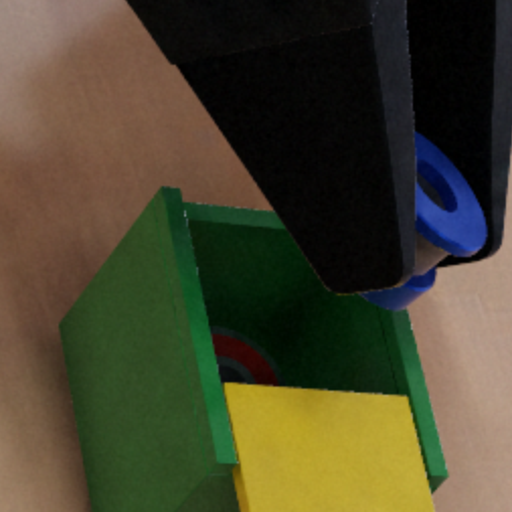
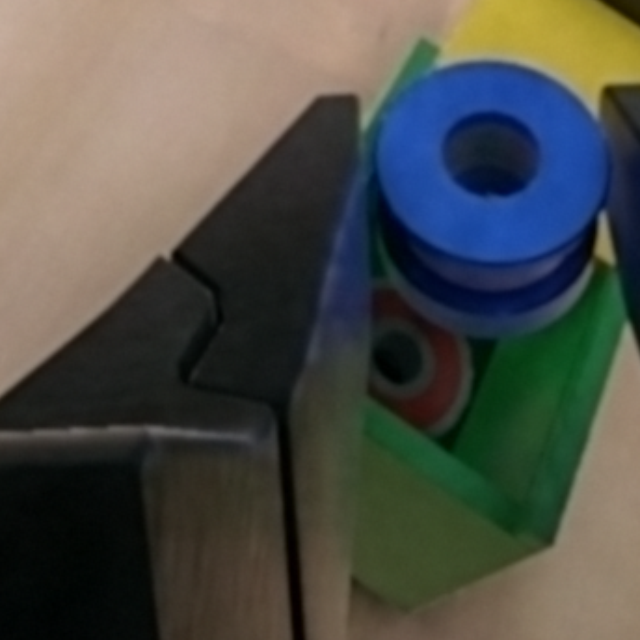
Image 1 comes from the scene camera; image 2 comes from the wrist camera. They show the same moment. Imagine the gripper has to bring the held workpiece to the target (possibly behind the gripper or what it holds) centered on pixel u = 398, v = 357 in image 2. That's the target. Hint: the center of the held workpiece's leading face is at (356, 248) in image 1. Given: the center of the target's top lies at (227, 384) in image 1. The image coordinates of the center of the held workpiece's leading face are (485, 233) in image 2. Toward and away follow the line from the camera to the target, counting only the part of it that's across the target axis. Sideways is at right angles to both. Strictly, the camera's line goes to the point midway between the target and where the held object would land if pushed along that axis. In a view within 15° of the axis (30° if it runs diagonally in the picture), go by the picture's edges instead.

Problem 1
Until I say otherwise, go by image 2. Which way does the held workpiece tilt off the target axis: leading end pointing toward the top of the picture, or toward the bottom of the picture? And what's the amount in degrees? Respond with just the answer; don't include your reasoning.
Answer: 3.0° down
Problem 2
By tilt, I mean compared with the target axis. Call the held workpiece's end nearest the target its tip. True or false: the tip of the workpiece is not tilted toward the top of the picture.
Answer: True
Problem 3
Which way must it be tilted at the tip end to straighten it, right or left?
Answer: left
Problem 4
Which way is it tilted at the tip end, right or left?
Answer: right
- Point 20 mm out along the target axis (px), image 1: (292, 306)
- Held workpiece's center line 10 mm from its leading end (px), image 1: (412, 203)
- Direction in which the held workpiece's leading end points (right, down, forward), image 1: [-0.71, 0.58, 0.39]
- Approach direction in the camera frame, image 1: [-0.46, 0.55, 0.70]
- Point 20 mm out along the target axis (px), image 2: (471, 291)
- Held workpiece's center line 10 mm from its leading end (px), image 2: (489, 178)
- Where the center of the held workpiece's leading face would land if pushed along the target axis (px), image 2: (364, 350)
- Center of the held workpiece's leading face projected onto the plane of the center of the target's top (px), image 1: (249, 375)
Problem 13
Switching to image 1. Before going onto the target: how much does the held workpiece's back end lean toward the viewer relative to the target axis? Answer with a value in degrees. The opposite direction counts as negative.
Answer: -21.0
